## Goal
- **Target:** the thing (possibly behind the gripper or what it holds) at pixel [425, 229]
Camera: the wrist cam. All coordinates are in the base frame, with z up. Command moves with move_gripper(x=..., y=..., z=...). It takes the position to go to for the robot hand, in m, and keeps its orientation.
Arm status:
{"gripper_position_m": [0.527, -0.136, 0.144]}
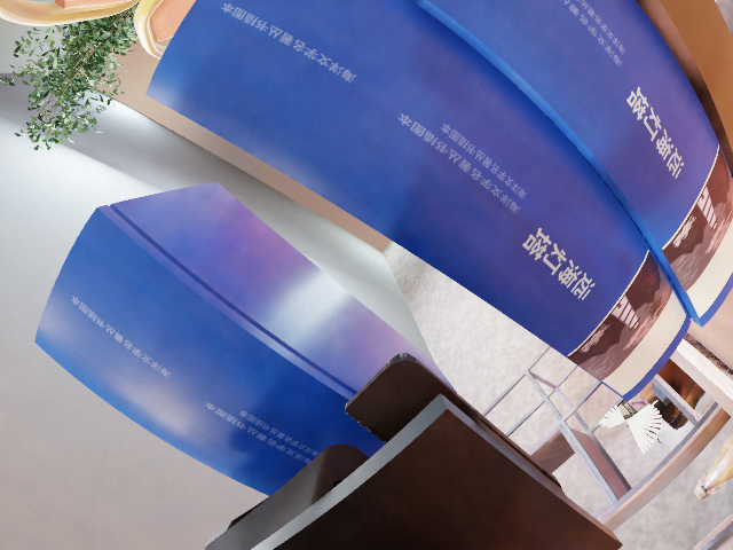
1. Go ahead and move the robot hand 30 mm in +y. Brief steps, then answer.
Now at [0.527, -0.136, 0.144]
Move by [0.000, 0.030, 0.000]
x: 0.527 + 0.000 = 0.527
y: -0.136 + 0.030 = -0.106
z: 0.144 + 0.000 = 0.144
Answer: move_gripper(x=0.527, y=-0.106, z=0.144)
